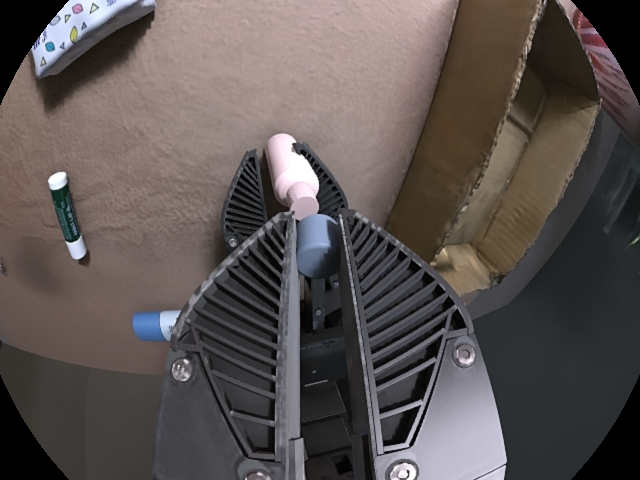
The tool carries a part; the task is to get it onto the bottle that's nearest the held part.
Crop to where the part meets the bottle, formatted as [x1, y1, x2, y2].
[240, 170, 360, 290]
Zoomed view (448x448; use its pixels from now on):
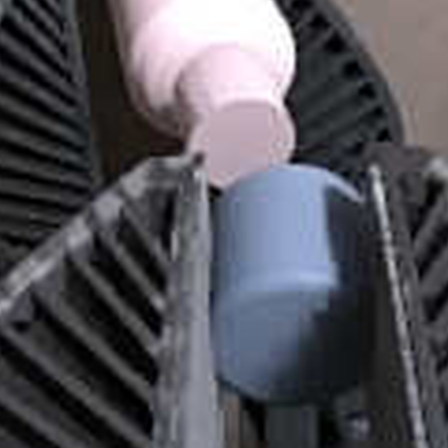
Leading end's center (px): (288, 228)
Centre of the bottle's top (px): (242, 145)
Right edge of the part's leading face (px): (370, 207)
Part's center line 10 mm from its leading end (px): (292, 305)
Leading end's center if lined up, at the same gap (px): (280, 245)
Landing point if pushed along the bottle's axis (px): (248, 130)
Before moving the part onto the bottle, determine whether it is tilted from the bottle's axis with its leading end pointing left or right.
Right
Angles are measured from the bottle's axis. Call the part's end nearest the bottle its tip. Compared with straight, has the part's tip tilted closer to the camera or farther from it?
Farther from the camera.
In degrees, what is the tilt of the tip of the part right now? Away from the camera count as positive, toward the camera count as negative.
+5°
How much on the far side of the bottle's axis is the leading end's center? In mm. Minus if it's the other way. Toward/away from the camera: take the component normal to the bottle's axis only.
-1.6
